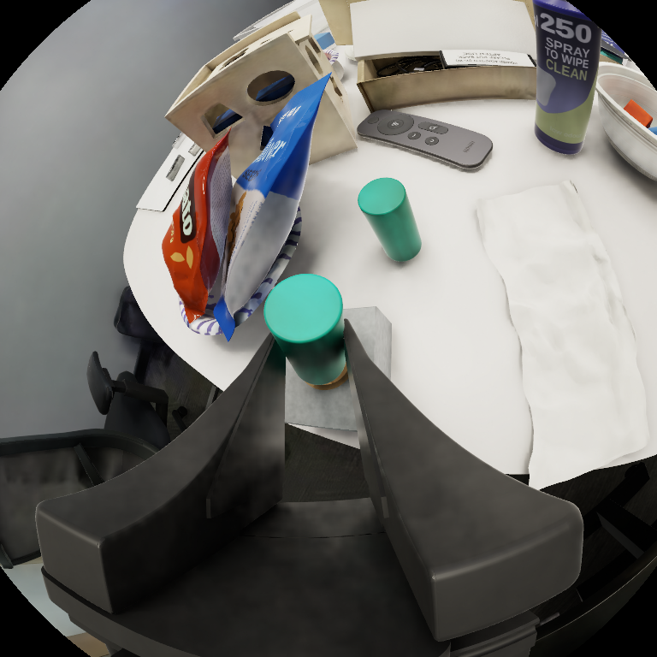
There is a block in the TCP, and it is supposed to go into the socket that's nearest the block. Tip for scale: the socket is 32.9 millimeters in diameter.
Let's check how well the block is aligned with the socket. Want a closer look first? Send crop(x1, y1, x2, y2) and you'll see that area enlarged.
crop(190, 230, 380, 420)
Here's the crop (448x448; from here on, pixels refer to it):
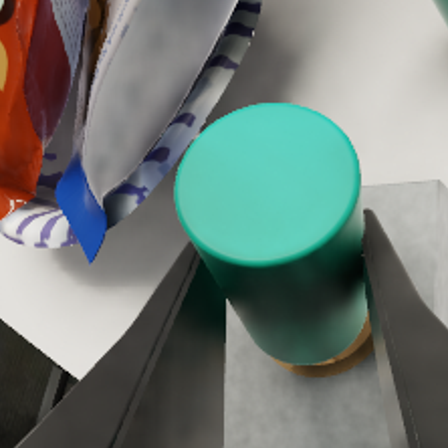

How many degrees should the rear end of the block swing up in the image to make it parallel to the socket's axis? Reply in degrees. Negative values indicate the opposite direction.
-16.8

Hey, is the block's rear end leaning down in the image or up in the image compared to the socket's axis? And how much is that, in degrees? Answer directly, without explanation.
16.8° up

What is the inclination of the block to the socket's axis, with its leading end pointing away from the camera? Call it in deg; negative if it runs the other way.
16.4

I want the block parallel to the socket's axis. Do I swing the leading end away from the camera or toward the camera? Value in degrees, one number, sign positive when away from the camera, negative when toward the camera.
-16.4

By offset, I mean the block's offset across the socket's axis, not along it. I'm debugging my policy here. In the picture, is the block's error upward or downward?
Downward

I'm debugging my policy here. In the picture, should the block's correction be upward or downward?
Upward

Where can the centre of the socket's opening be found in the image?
(319, 298)

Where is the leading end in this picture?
(305, 305)

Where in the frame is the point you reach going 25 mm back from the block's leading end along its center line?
(291, 264)

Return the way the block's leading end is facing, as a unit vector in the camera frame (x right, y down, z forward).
[0.08, 0.43, 0.90]

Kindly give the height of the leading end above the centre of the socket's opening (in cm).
0.8

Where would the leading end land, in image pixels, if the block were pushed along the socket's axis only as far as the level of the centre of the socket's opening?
(319, 309)
